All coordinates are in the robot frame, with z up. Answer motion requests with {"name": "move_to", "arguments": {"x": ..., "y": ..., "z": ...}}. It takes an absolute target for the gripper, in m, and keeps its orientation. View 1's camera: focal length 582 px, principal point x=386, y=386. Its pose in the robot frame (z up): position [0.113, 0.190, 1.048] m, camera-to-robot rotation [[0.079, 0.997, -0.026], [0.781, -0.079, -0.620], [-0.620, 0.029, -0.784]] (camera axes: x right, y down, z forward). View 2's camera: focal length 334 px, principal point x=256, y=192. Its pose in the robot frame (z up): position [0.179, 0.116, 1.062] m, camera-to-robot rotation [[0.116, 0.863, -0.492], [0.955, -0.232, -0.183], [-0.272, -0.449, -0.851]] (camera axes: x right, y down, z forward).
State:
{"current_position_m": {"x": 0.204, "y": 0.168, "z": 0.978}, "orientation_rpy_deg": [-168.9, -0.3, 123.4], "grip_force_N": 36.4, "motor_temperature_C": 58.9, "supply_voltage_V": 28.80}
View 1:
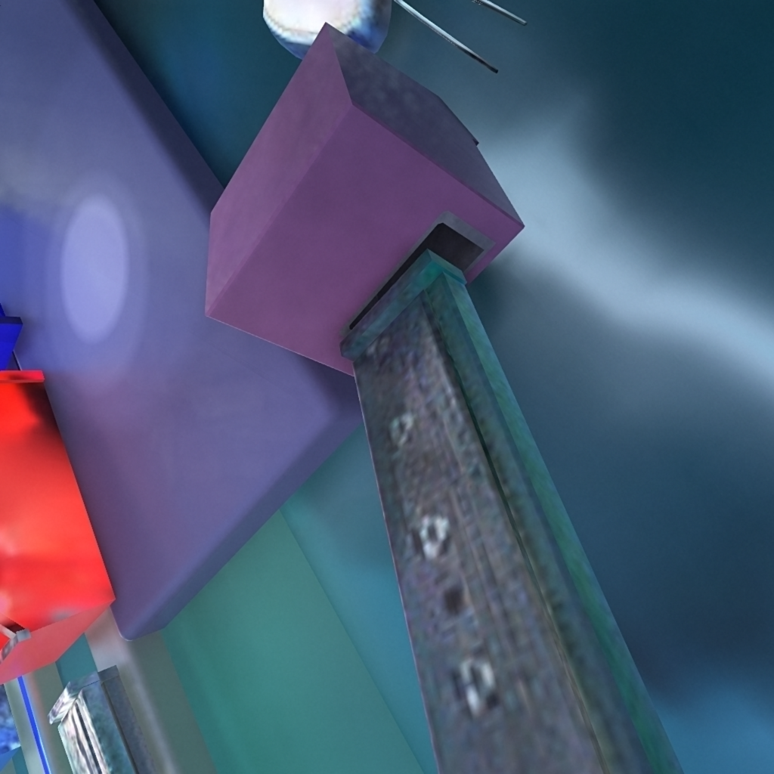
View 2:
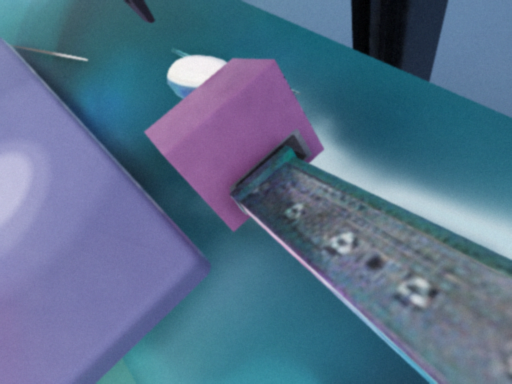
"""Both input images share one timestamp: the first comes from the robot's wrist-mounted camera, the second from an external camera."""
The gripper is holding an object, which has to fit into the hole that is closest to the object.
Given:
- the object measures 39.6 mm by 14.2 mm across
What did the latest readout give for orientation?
[-168.9, -0.3, 123.4]
